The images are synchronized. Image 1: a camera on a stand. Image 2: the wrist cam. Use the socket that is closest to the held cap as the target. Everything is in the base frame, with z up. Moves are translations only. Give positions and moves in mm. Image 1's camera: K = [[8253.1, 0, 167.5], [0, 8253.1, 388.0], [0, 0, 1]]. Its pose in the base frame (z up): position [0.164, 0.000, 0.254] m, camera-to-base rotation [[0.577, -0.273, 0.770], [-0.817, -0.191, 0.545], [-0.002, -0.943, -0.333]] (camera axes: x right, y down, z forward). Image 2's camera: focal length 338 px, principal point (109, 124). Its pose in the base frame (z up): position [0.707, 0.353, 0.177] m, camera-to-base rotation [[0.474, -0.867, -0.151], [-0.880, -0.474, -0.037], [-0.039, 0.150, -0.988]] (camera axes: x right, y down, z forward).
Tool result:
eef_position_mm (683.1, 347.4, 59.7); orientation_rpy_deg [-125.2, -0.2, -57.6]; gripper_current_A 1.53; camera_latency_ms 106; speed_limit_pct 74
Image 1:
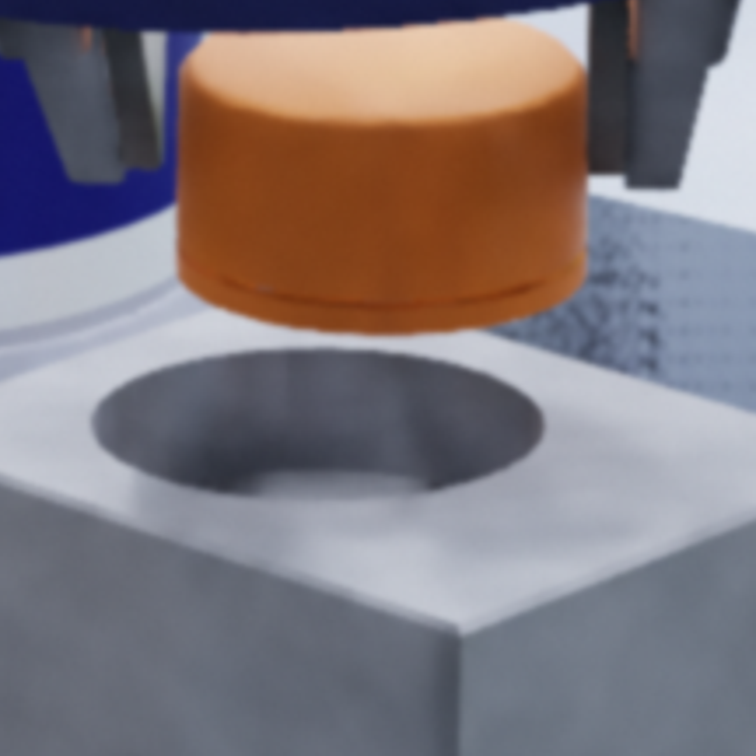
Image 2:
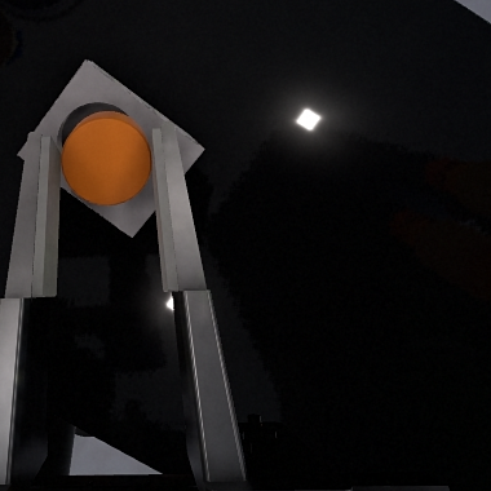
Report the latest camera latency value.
106 ms
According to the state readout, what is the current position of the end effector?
(683.1, 347.4, 59.7)
